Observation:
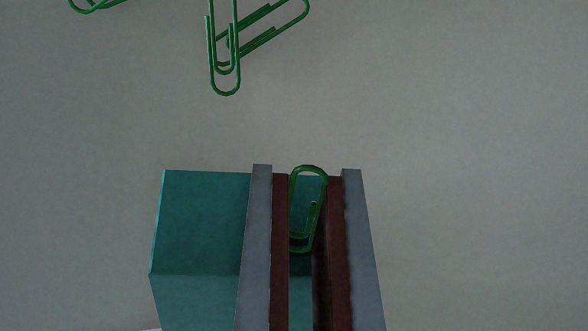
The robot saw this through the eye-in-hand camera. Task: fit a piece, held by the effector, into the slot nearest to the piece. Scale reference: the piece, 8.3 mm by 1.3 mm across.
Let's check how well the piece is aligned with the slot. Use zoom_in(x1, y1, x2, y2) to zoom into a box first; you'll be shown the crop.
zoom_in(200, 140, 350, 290)
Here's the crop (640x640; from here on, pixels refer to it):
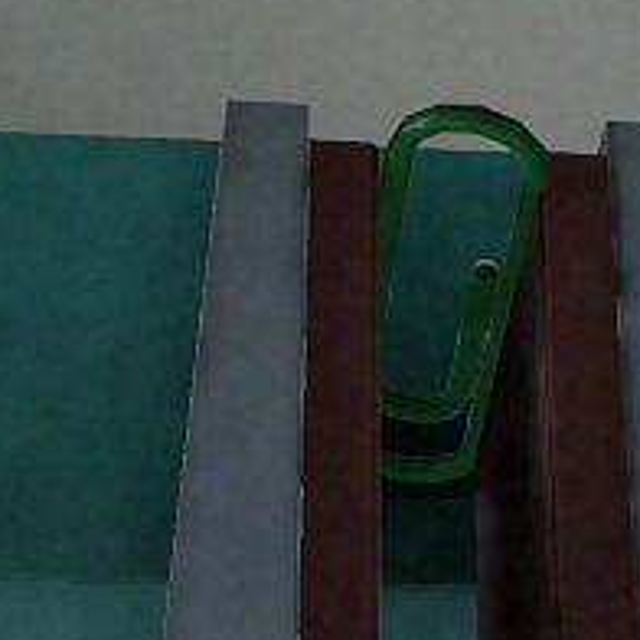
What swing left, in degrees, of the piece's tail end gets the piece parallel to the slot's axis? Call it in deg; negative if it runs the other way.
0
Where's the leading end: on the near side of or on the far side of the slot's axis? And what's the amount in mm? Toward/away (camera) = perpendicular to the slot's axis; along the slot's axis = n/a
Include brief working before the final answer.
Leading end at (396, 474), slot at (393, 453)
Gap along the axis ≈ 1.1 mm
Pushed straight in, it lands at (395, 484)
Its miss has a component of 30.3 px to the near side
Scale that way ≈ 17.51 px/mm
Offset = 30.3 / 17.51 = 1.7 mm
Answer: 1.7 mm to the near side
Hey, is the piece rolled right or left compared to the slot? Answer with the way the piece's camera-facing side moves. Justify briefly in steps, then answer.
Across its leading end, its midline runs from (338, 461) to (455, 486)
Matched to the slot, that would run from (337, 471) to (456, 476)
So it's rolled about 12° left
Answer: left
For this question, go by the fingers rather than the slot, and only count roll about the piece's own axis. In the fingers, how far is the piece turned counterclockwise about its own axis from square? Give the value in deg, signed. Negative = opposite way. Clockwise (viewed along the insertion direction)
-11
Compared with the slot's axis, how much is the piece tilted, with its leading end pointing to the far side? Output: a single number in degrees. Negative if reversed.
-1
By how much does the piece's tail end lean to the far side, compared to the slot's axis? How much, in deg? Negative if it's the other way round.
+1
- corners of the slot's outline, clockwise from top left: (276, 407), (508, 414), (511, 501), (274, 494)
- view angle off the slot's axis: 29°
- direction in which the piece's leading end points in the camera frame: [-0.10, 0.61, 0.79]
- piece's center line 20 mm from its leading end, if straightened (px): (434, 255)
